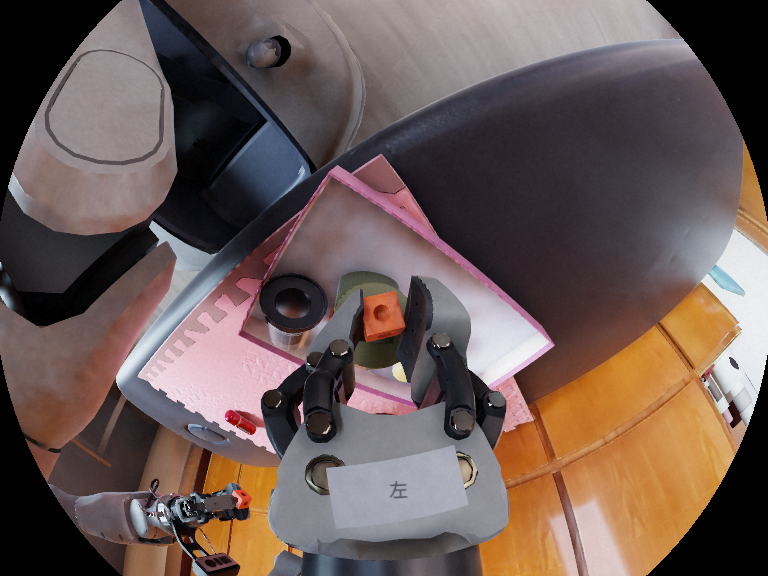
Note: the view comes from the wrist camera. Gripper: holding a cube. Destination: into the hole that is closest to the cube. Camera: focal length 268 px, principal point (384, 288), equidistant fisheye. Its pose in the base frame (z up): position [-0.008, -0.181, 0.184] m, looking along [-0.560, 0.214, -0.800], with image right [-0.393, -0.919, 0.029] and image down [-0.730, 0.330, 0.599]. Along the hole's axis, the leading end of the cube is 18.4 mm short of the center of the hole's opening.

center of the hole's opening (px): (376, 324)
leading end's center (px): (378, 321)
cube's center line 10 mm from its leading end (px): (380, 317)
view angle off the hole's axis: 14°
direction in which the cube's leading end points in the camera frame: [-0.10, 0.35, 0.93]
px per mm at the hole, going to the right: 1.5
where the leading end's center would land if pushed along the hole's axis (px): (373, 327)
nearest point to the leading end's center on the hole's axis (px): (381, 318)
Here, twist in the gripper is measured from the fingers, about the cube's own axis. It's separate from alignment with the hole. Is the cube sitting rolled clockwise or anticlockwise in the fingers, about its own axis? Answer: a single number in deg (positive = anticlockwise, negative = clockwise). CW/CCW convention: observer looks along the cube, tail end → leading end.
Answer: +15
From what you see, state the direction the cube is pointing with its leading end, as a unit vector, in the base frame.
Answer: [-0.74, 0.41, -0.54]
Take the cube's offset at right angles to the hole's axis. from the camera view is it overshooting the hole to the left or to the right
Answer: to the left
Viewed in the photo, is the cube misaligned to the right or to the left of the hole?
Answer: Left
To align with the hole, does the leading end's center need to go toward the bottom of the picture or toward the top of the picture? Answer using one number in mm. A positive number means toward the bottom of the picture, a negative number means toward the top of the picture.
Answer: -2
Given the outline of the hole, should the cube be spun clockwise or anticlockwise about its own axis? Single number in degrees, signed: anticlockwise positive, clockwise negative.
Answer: -17
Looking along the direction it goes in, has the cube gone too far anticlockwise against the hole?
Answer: Yes
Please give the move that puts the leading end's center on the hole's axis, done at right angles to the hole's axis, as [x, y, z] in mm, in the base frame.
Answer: [0.3, -1.8, -1.9]
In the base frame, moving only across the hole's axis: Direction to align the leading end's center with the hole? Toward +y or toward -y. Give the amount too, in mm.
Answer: 2 mm -y
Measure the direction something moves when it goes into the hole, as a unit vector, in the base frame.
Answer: [-0.67, 0.48, -0.57]
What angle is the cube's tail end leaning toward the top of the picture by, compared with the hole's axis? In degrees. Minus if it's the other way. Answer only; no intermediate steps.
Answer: +2
